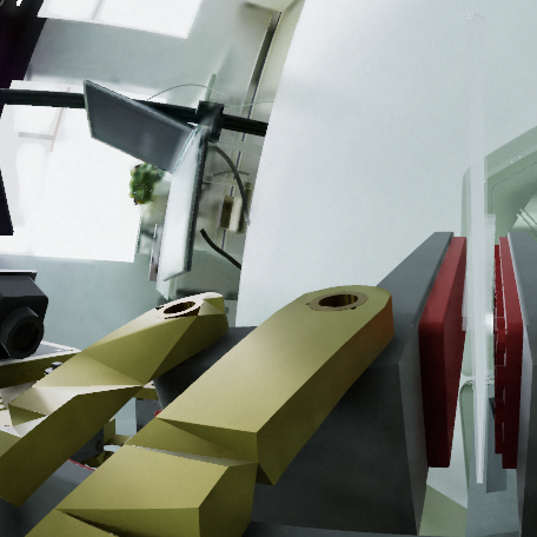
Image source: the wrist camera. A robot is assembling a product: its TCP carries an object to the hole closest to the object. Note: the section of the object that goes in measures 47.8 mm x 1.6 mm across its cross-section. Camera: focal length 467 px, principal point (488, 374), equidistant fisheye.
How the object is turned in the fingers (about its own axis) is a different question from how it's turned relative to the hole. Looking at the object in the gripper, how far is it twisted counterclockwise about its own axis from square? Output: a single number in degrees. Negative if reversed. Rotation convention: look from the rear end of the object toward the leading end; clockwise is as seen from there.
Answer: -1
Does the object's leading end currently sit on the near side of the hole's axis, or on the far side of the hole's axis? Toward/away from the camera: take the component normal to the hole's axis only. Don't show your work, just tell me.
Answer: Near side
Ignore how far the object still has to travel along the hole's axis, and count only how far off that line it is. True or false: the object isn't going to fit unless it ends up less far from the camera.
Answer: False
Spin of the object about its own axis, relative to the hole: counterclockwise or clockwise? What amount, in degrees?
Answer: Clockwise, 3°
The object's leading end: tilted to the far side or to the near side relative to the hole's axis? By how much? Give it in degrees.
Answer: Far side, 17°
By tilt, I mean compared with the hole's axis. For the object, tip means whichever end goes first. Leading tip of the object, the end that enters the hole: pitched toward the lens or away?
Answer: Away
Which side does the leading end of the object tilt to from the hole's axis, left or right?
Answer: Left
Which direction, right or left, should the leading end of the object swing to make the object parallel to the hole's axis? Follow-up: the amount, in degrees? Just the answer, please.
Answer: Right, 9°
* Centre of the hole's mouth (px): (496, 437)
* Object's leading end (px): (483, 421)
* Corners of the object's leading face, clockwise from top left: (483, 369), (488, 369), (482, 485), (476, 485)
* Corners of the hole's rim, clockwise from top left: (488, 398), (504, 395), (506, 490), (486, 493)
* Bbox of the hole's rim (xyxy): [486, 395, 506, 493]
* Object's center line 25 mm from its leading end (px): (482, 360)
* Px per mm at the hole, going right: 3.1
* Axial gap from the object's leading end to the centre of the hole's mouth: 8.9 mm
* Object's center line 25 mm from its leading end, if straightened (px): (464, 349)
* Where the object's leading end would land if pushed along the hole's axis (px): (489, 443)
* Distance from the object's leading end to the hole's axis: 3.6 mm
